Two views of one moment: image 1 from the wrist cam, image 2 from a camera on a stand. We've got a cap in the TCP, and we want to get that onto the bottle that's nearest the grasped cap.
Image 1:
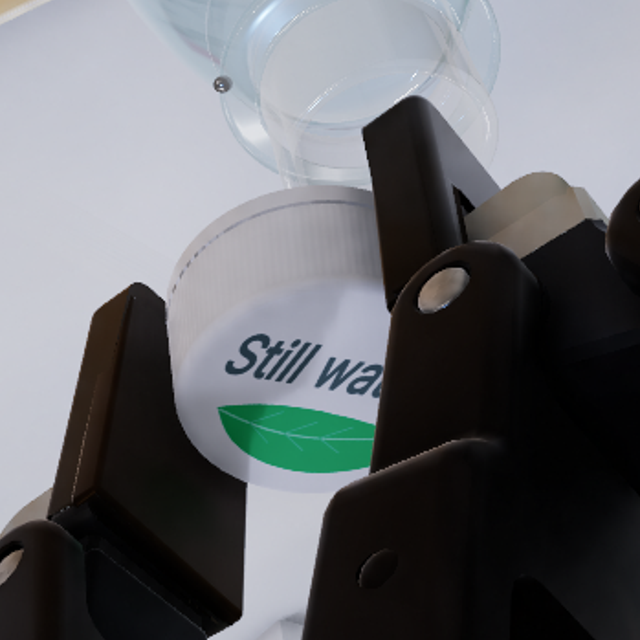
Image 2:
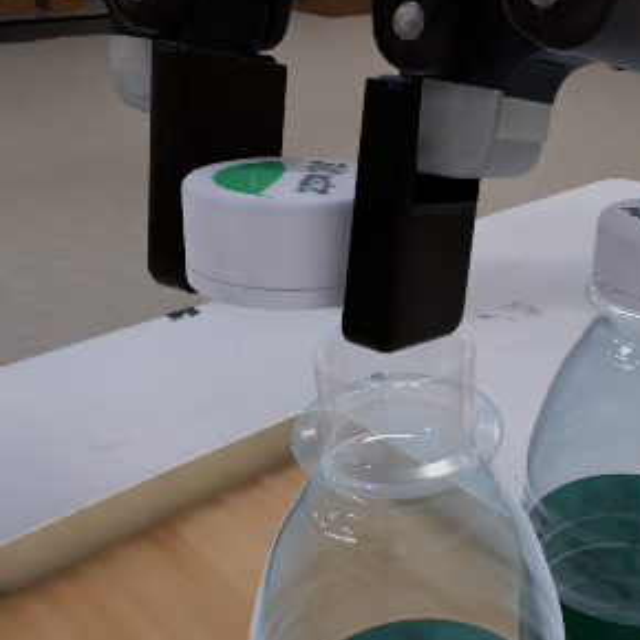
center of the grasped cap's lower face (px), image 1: [311, 300]
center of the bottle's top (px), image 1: [391, 155]
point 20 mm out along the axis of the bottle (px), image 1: [436, 276]
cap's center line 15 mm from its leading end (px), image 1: [327, 395]
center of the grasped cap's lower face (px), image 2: [300, 274]
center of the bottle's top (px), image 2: [395, 345]
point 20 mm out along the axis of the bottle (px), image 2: [389, 226]
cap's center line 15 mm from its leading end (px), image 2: [295, 179]
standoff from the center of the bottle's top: 9.6 mm
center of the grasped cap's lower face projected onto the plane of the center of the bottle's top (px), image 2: [305, 328]
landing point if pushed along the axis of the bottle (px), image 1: [296, 243]

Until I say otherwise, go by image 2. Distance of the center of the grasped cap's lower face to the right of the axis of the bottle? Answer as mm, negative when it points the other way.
-13.8

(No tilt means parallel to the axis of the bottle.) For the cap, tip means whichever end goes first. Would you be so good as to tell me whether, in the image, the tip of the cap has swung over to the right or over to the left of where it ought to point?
It has swung 2° over to the left.

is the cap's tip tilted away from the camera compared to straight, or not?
no

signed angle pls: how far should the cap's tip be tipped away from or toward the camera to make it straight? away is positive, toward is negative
+5°

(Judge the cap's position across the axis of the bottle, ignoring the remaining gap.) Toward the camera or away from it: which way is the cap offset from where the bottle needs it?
Away

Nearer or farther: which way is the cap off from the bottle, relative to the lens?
Farther
